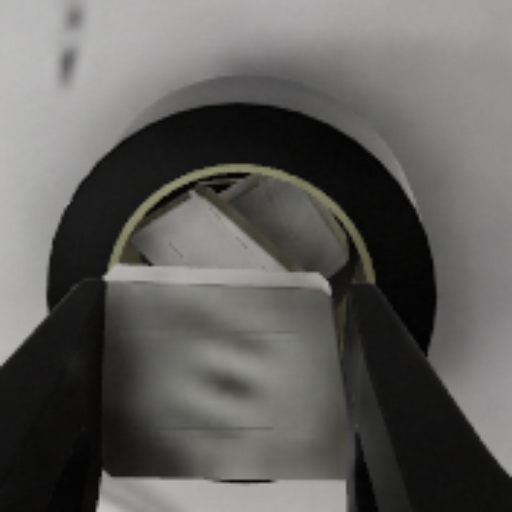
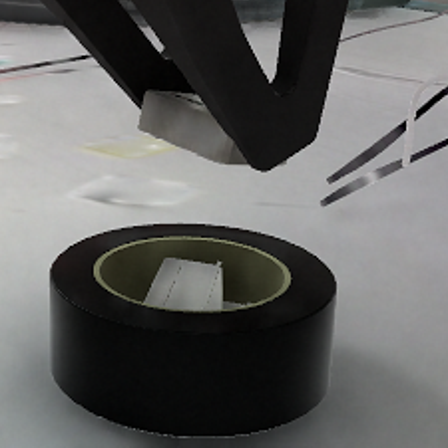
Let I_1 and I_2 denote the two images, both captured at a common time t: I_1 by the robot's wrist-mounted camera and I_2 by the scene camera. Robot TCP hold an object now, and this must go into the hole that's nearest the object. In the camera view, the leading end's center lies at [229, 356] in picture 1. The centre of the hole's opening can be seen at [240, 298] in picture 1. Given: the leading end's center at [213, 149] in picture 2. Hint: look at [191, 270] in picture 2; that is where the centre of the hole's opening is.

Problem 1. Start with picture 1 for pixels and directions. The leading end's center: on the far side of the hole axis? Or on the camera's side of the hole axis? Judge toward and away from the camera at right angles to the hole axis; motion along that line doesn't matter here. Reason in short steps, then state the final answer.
Picture 1: leading end at [229, 356], hole at [240, 298]
Picture 2: leading end at [213, 149], hole at [191, 270]
Let g be the gap along the axis, d the offset away from picture 1's camera, and s the offset to the right in picture 1
s ≈ -0.2 mm
In picture 1 it looks 6.5 mm out along the axis: 0.42 g + 0.91 d = 6.5
In picture 2 it looks 24.1 mm out along the axis: 0.92 g - 0.2 d - 0.32 s = 24.1
Solving: g = 25.2 mm, d = -4.5 mm
So: camera's side
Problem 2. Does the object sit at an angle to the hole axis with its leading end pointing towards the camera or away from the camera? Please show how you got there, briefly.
Leading end at [229, 356]
10 mm back along its center line: [225, 384]
If it were straight, that would be at [221, 404]
The difference has a component of 19.1 px towards the camera
At about 9.05 px/mm, that's 19.1 / 9.05 = 2.1 mm
Its back end leans asin(2.1 / 10) = 12° that way, so its leading end points away from the camera
So: away
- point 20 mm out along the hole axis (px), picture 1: [229, 370]
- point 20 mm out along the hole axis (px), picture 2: [193, 176]
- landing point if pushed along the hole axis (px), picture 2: [209, 266]
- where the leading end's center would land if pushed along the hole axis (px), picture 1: [243, 268]
